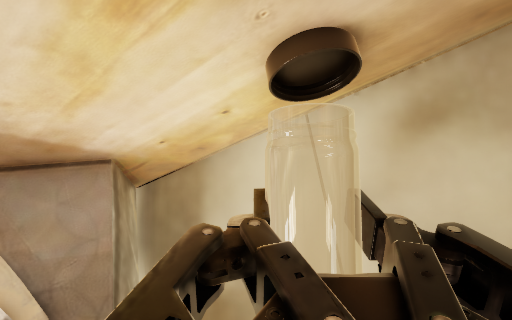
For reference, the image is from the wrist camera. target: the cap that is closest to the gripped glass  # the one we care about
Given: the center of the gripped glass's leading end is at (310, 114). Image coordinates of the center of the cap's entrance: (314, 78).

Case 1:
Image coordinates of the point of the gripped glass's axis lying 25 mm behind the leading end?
(310, 161)
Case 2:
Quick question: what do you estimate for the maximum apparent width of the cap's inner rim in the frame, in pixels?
93
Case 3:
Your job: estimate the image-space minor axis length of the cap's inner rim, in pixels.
45
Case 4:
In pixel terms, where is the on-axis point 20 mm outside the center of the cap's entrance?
(322, 111)
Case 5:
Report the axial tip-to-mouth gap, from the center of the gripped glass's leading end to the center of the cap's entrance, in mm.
19.8
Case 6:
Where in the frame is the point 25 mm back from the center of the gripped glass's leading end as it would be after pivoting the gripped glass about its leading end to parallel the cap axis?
(320, 159)
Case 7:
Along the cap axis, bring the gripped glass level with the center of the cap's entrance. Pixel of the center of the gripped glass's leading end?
(302, 82)
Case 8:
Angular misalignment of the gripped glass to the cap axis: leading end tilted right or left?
right
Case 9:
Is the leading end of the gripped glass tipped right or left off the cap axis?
right
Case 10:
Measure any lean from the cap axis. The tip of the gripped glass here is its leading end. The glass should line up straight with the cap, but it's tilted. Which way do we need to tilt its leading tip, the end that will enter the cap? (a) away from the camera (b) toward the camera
a
